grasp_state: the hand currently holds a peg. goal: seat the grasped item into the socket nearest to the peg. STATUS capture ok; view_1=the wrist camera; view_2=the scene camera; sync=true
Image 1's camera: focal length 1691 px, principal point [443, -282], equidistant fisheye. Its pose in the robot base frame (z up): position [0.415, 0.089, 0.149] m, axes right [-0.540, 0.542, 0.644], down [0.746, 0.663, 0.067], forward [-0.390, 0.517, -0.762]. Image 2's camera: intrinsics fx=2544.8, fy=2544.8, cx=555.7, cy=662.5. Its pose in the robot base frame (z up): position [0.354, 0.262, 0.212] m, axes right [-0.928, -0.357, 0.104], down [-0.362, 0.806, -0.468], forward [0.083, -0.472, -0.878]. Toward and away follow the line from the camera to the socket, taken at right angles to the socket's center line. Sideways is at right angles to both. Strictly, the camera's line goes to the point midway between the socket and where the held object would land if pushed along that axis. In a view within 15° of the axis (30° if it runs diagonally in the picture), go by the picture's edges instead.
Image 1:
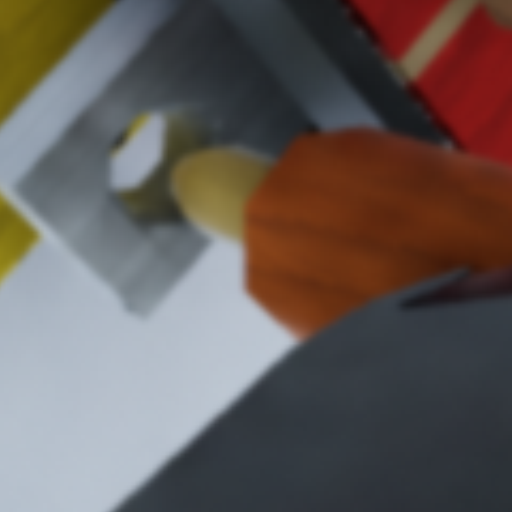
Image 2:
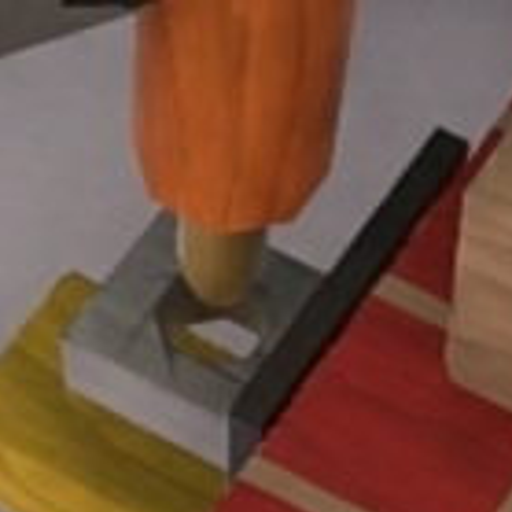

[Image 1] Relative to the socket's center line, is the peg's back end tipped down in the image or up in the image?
Up
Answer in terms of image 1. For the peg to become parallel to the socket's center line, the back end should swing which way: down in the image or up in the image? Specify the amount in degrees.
4° down
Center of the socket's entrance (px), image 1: [163, 166]
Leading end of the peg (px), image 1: [189, 177]
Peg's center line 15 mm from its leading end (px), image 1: [321, 228]
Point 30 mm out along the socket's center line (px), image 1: [437, 308]
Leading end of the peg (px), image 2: [217, 290]
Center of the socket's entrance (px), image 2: [216, 314]
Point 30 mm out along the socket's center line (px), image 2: [210, 48]
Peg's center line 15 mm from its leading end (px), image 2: [230, 164]
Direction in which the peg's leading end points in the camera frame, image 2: [-0.17, 0.47, 0.87]
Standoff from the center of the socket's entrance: 3.2 mm
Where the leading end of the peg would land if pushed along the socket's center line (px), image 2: [218, 315]
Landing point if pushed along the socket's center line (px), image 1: [165, 164]
